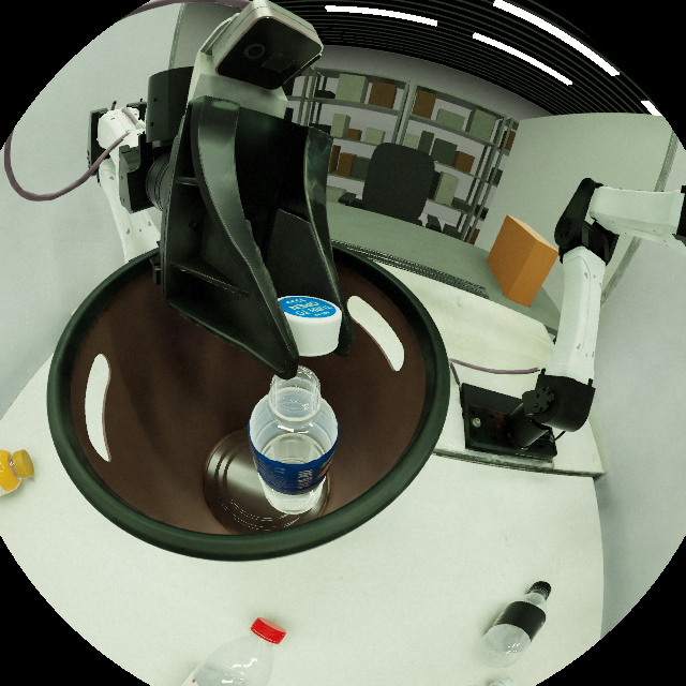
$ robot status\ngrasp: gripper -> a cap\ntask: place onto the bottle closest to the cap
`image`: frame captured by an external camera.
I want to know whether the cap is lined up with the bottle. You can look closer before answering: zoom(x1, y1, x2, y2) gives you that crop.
zoom(210, 280, 370, 440)
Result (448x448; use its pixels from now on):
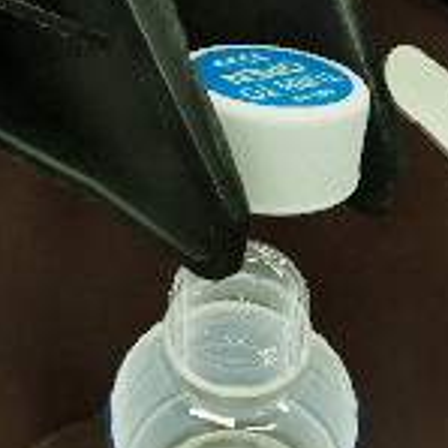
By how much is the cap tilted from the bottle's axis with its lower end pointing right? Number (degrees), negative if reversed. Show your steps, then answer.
Lower end at (259, 164)
10 mm back along its center line: (267, 105)
If it were straight, that would be at (265, 115)
The difference has a component of 0.9 px right
At about 6.71 px/mm, that's 0.9 / 6.71 = 0.1 mm
Its back end leans asin(0.1 / 10) = 1° that way, so its lower end points left
=> -1
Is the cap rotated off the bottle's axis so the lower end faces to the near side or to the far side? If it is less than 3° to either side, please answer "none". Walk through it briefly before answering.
If it were straight, the cap would be seen about 47° from end-on
It's seen about 63° from end-on
Its back end leans 63 - 47 = 16° to the far side, so its lower end points to the near side
=> Near side
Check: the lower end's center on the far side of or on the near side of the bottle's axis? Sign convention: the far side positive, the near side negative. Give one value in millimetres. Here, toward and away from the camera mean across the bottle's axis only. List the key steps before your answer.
Lower end at (259, 164), bottle at (239, 287)
Gap along the axis ≈ 32.7 mm
Pushed straight on, it lands at (247, 290)
Its miss has a component of 2.6 px to the near side
Scale that way ≈ 4.24 px/mm
Offset = 2.6 / 4.24 = 0.6 mm
=> -0.6
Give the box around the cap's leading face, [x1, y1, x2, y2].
[160, 123, 358, 215]
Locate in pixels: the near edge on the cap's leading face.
(256, 214)
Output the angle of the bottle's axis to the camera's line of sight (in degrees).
37°
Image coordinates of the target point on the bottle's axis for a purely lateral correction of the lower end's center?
(250, 160)
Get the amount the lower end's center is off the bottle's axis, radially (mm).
1.6 mm
